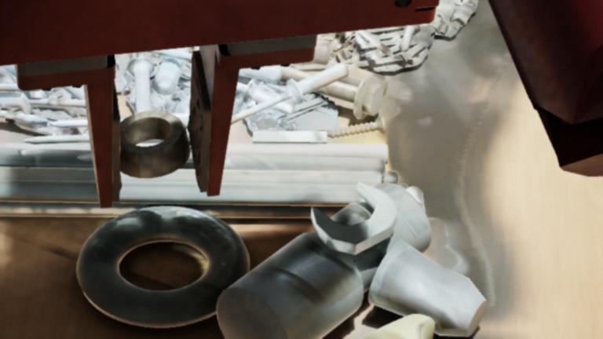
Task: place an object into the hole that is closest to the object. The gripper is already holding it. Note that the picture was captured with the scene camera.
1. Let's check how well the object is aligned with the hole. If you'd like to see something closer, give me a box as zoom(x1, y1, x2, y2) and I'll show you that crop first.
zoom(20, 109, 250, 339)
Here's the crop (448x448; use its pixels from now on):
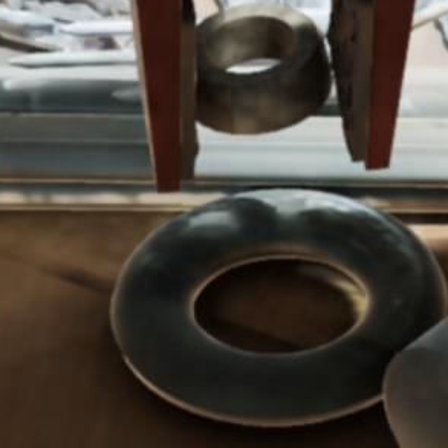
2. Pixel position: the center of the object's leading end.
(257, 87)
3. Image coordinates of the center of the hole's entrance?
(278, 281)
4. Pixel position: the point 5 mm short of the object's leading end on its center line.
(253, 61)
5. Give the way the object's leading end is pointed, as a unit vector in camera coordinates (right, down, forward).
[0.09, 0.78, 0.62]
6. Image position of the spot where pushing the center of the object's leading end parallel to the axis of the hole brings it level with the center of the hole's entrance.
(266, 253)
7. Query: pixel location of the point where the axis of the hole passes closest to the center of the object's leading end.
(270, 115)
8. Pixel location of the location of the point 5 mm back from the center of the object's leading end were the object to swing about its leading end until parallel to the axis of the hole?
(256, 61)
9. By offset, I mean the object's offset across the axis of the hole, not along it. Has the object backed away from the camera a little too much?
Yes
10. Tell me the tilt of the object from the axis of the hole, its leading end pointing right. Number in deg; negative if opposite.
5
